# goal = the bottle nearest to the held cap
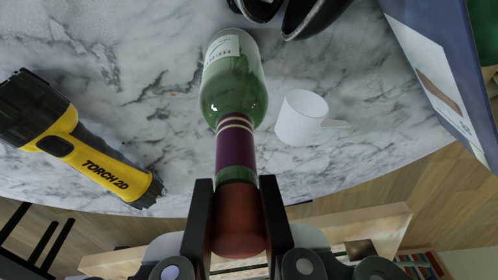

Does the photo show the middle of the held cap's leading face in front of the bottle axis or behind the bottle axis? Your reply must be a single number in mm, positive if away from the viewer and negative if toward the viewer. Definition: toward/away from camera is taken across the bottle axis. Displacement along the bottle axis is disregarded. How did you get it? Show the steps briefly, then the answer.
Leading end at x=237, y=199, bottle at x=236, y=191
Gap along the axis ≈ 4.3 mm
Pushed straight on, it lands at x=237, y=191
Its miss has a component of 0.2 px toward the viewer
Scale that way ≈ 1.23 px/mm
Offset = 0.2 / 1.23 = 0.2 mm
Answer: -0.2
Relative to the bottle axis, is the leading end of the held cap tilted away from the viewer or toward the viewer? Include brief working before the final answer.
Leading end at x=237, y=199
20 mm back along its center line: x=239, y=242
If it were straight, that would be at x=238, y=243
The difference has a component of 1.3 px toward the viewer
At about 1.1 px/mm, that's 1.3 / 1.1 = 1.2 mm
Its rear end leans asin(1.2 / 20) = 3° that way, so its leading end points away from the viewer
Answer: away
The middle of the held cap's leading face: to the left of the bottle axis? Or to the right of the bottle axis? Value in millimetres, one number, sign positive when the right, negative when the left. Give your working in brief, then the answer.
Leading end at x=237, y=199, bottle at x=236, y=191
Gap along the axis ≈ 4.3 mm
Pushed straight on, it lands at x=237, y=191
Its miss has a component of 0.8 px to the right
Scale that way ≈ 2.12 px/mm
Offset = 0.8 / 2.12 = 0.4 mm
Answer: 0.4
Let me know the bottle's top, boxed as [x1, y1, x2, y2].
[214, 178, 258, 203]
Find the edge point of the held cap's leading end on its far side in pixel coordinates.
x=237, y=214
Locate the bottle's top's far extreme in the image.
x=236, y=204
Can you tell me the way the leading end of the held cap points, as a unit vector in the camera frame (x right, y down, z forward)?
[-0.07, -0.63, 0.77]
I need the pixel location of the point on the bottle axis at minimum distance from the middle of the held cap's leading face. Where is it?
x=236, y=199
